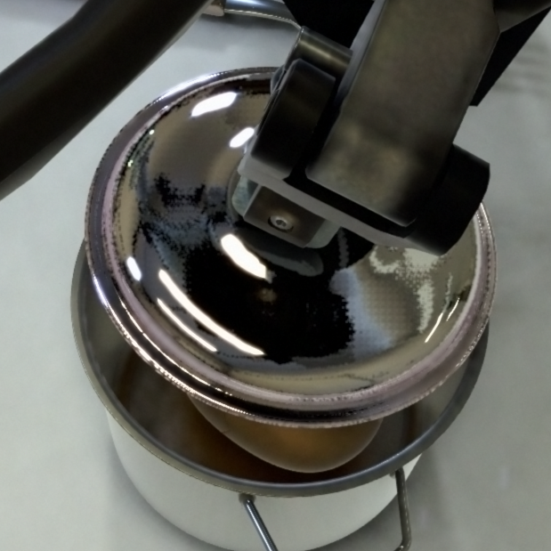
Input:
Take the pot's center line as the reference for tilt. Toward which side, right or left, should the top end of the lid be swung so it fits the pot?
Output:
left

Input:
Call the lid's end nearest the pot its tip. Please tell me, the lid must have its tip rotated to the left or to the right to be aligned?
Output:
To the right.

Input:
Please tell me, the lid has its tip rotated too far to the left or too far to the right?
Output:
Too far to the left.

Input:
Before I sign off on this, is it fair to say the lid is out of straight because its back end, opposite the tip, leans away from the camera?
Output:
Yes

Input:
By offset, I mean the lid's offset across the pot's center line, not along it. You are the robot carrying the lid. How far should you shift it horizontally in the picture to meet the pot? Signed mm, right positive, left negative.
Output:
-1 mm

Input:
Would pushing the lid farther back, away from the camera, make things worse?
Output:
Yes
